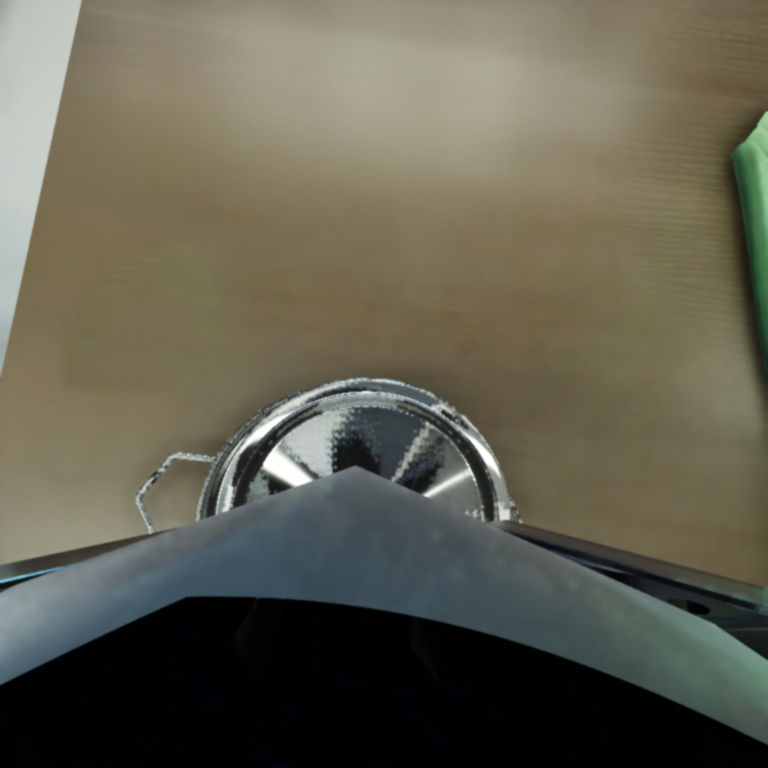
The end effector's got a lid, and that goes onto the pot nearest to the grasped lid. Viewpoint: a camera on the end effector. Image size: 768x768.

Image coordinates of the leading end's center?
(365, 524)
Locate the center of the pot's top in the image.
(337, 523)
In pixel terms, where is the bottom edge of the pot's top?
(335, 673)
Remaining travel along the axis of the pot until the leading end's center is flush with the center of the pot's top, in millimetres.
Can't tell exactly when looking along the axis: probably 0 to 17 mm. A look from the side would help.
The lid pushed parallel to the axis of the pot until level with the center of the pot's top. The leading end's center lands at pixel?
(364, 520)
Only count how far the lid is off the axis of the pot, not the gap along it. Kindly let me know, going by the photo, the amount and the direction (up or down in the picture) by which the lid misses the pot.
Up, 1 mm
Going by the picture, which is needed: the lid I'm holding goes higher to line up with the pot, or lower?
lower
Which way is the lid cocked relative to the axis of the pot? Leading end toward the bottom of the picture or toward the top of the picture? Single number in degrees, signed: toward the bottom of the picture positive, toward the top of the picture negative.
-12
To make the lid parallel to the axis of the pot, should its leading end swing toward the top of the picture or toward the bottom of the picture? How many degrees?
down, 12 deg
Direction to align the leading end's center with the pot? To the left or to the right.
left
